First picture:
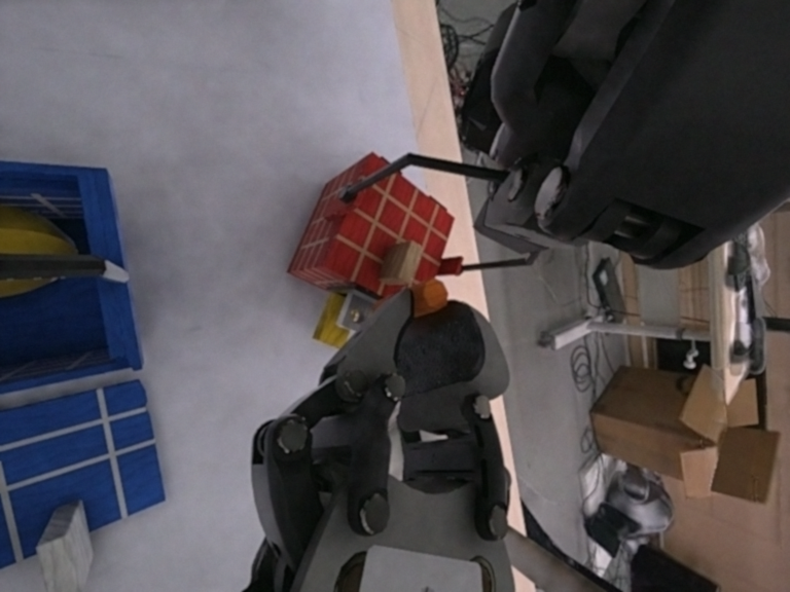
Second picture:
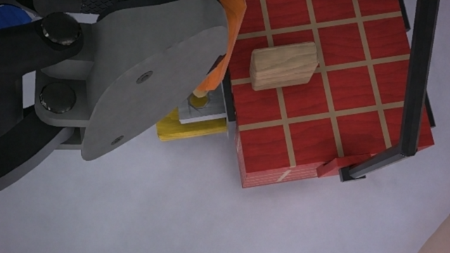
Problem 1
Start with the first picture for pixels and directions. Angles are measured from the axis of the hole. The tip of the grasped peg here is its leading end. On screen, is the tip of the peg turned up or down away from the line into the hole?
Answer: down

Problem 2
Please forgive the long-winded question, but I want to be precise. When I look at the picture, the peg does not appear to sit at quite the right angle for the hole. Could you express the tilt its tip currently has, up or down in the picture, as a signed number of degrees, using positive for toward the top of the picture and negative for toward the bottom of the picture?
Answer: -12°

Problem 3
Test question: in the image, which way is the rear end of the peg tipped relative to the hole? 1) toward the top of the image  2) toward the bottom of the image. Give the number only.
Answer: 1

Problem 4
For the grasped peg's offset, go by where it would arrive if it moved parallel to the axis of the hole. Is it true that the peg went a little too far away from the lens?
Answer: Yes

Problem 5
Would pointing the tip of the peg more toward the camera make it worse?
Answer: No

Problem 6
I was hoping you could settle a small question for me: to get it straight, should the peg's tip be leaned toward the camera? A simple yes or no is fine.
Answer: Yes
